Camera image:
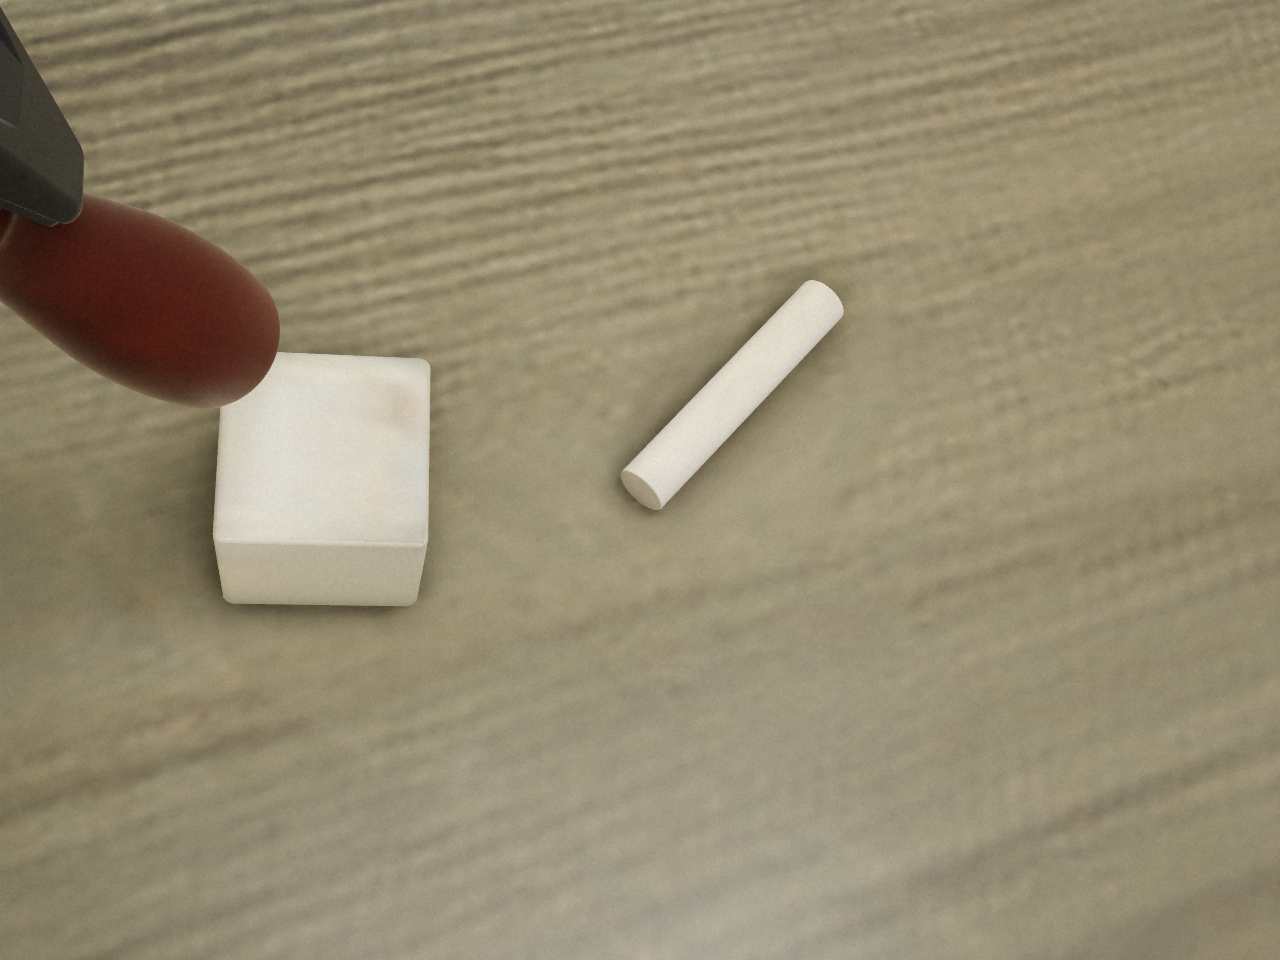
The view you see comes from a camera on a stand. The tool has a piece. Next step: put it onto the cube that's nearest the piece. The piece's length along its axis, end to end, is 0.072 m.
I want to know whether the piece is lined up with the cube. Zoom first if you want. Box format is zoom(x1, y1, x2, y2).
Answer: zoom(0, 30, 760, 790)
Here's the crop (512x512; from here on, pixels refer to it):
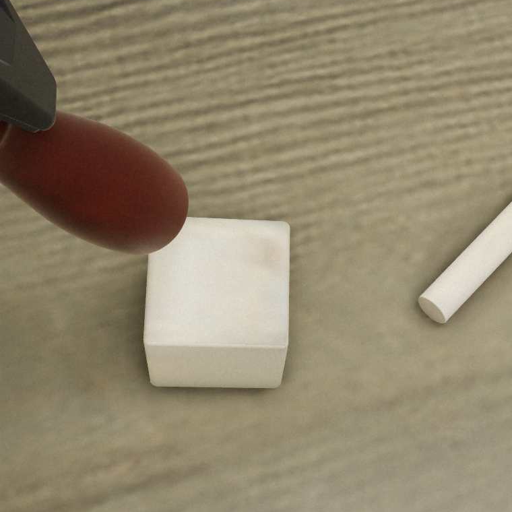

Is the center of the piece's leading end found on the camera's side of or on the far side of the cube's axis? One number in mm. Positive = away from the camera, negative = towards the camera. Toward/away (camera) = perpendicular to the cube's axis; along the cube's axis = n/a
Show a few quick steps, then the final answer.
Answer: Leading end at [143, 207], cube at [218, 279]
Gap along the axis ≈ 38.2 mm
Pushed straight on, it lands at [155, 288]
Its miss has a component of 4.3 px towards the camera
Scale that way ≈ 4.44 px/mm
Offset = 4.3 / 4.44 = 1.0 mm
So: -1.0

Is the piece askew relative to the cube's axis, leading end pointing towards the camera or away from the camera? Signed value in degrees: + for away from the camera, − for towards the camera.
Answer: 10
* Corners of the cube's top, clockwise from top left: [150, 213], [289, 218], [287, 346], [142, 343]
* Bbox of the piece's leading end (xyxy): [97, 158, 191, 256]
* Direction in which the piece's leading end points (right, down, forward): [0.21, 0.15, 0.97]
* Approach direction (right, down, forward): [-0.16, 0.37, 0.92]
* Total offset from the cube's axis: 12.9 mm
